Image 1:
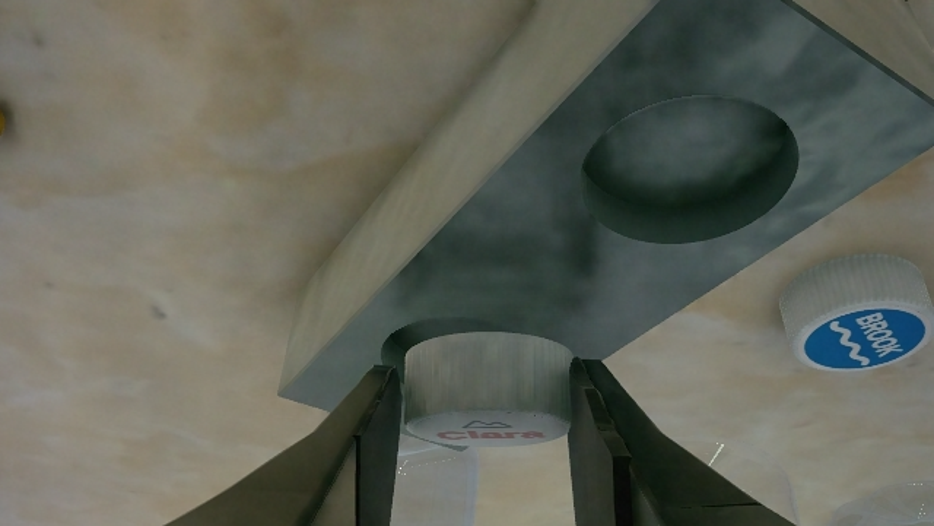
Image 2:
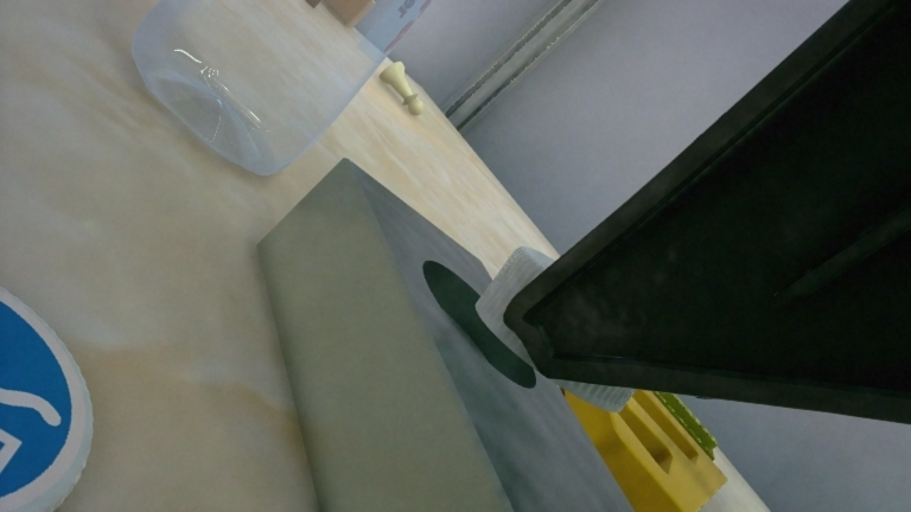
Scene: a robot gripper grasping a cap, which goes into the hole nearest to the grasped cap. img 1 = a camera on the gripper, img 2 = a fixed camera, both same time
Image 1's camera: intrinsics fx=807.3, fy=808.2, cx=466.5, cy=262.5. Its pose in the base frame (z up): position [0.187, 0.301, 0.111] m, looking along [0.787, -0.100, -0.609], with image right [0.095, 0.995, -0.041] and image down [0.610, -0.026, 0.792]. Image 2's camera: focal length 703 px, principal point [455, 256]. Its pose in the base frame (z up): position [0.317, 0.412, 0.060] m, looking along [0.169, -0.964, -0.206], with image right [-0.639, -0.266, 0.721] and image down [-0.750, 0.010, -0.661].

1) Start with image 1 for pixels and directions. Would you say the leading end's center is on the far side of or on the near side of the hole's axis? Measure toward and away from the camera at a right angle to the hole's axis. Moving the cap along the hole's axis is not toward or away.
near side
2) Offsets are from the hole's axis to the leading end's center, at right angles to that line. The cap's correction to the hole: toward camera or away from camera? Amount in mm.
Away from camera, 13.2 mm.
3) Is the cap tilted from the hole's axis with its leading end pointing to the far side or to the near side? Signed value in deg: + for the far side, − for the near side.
-13
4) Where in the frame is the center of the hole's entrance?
[457, 360]
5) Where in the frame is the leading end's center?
[489, 360]
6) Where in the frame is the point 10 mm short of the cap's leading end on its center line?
[489, 414]
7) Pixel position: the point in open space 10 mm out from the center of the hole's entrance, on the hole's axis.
[455, 405]
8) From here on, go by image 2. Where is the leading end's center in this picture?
[548, 353]
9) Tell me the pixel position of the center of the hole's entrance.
[480, 322]
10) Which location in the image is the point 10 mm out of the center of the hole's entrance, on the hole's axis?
[519, 287]
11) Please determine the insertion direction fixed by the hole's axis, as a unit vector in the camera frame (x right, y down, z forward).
[-0.72, 0.66, 0.21]
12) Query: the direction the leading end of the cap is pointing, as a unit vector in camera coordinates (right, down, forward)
[-0.55, 0.82, 0.17]
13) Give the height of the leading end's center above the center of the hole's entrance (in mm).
7.5
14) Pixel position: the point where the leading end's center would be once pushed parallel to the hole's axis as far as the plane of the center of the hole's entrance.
[516, 380]
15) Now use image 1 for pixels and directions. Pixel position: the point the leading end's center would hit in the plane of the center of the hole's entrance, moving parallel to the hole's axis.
[490, 325]
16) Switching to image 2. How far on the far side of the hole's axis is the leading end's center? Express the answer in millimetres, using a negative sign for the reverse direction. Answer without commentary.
-7.8
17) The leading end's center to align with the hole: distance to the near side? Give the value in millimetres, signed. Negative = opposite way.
-7.8
